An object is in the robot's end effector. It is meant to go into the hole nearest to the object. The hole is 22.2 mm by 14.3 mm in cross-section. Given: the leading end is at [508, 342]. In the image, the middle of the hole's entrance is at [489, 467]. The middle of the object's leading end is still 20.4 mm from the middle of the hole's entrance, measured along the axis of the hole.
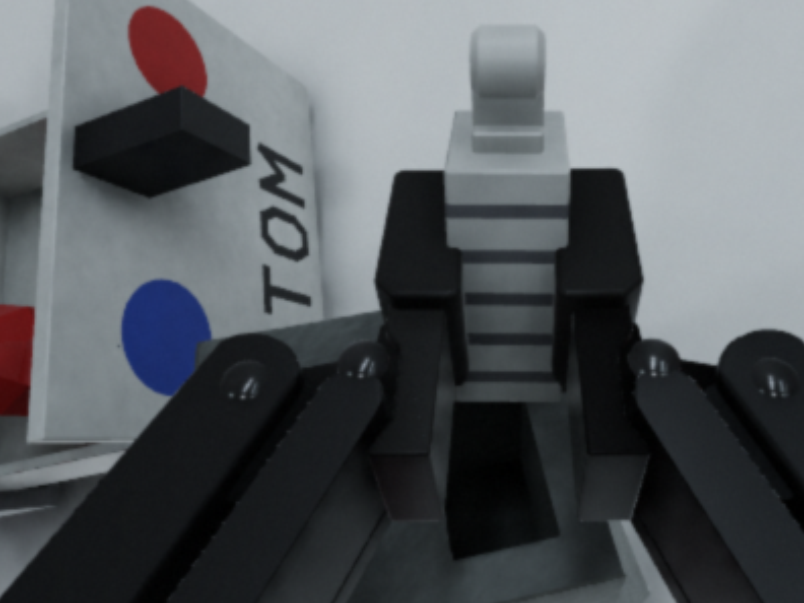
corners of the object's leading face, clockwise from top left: [465, 292], [554, 292], [560, 404], [453, 402]
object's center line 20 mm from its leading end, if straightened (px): [507, 233]
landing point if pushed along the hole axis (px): [508, 422]
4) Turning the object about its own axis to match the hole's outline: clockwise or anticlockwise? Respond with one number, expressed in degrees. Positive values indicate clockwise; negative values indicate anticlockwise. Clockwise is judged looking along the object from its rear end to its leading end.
-13
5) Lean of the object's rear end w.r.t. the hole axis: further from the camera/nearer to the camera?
further
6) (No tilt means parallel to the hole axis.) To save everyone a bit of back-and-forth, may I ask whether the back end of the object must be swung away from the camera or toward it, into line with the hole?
Toward
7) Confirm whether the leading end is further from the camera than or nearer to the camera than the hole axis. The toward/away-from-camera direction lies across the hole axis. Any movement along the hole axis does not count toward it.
further
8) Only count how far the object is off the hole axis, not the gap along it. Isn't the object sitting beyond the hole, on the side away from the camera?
Yes
